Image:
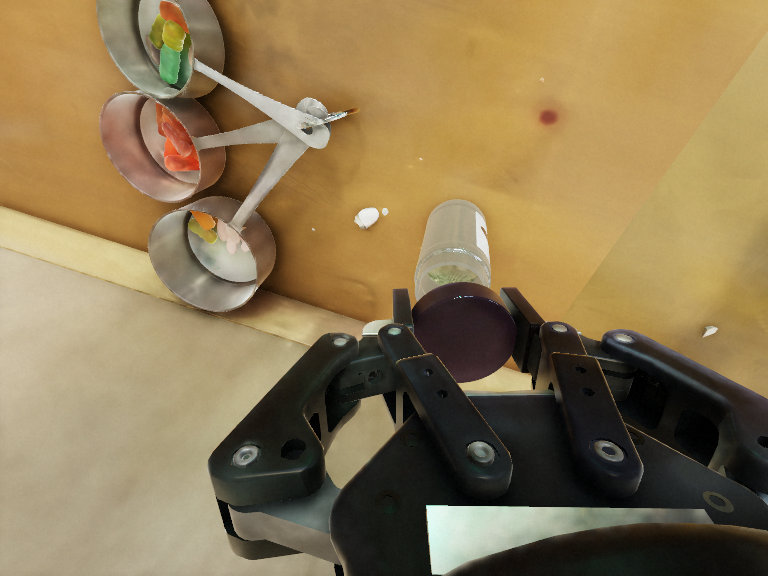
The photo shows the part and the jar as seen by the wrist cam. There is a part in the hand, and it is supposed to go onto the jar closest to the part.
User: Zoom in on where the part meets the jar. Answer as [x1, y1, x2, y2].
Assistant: [320, 220, 550, 450]
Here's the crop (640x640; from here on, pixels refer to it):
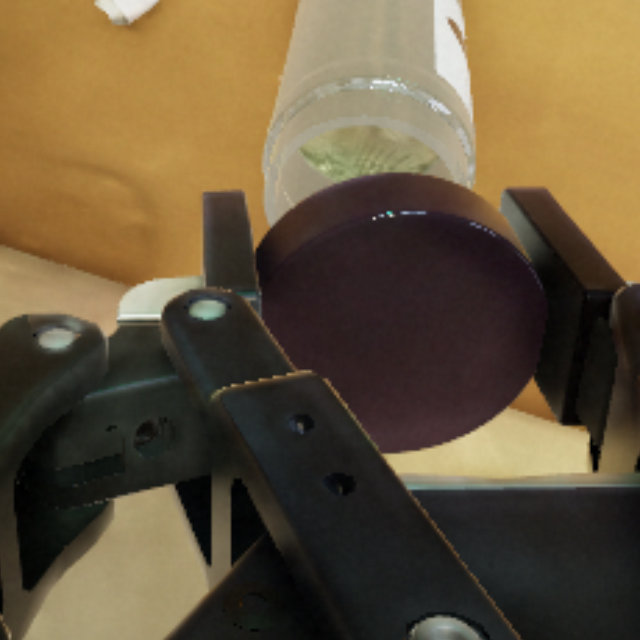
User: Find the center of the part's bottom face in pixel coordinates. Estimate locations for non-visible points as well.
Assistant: [383, 296]
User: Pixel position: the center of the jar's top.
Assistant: [364, 204]
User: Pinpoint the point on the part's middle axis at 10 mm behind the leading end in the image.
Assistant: [394, 335]
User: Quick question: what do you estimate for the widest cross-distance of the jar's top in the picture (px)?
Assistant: 208 px
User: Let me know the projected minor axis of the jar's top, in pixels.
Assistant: 166 px
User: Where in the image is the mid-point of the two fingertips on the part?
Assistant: [367, 239]
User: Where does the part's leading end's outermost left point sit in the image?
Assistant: [241, 300]
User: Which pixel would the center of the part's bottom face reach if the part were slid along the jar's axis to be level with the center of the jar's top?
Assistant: [388, 176]
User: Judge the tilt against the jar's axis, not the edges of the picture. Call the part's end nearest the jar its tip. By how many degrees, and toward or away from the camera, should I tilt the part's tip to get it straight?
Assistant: 5 degrees, toward the camera.
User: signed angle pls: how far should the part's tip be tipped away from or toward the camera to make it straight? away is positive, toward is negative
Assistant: -5°
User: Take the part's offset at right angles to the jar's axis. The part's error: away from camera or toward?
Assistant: Toward the camera.
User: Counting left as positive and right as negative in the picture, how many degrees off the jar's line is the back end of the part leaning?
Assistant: -11°
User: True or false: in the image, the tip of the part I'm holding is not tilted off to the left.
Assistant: False
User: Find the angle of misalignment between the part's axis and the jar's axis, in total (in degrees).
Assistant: 12°
